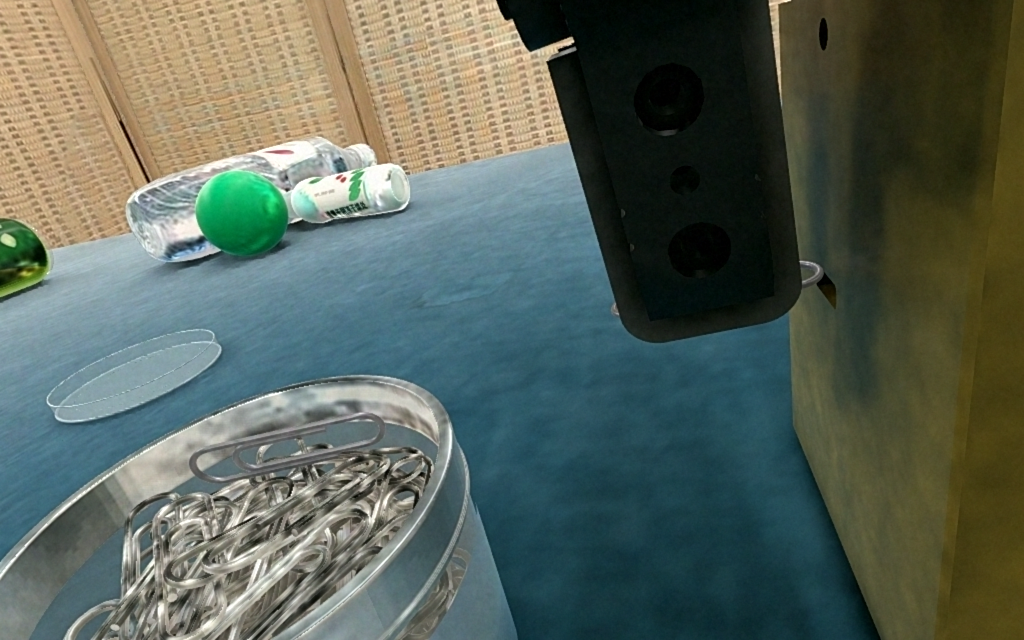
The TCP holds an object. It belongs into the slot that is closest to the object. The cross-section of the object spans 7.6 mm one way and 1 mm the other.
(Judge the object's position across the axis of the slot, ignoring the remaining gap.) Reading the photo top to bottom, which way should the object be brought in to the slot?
Toward the bottom

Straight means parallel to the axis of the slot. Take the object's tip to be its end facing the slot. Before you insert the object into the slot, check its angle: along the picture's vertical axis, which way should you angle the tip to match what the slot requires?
Down

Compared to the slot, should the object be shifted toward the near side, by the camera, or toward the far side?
Toward the far side, 5.8 mm.

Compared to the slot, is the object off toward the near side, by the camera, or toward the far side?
Toward the near side, 5.8 mm.

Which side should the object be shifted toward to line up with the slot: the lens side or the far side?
the far side
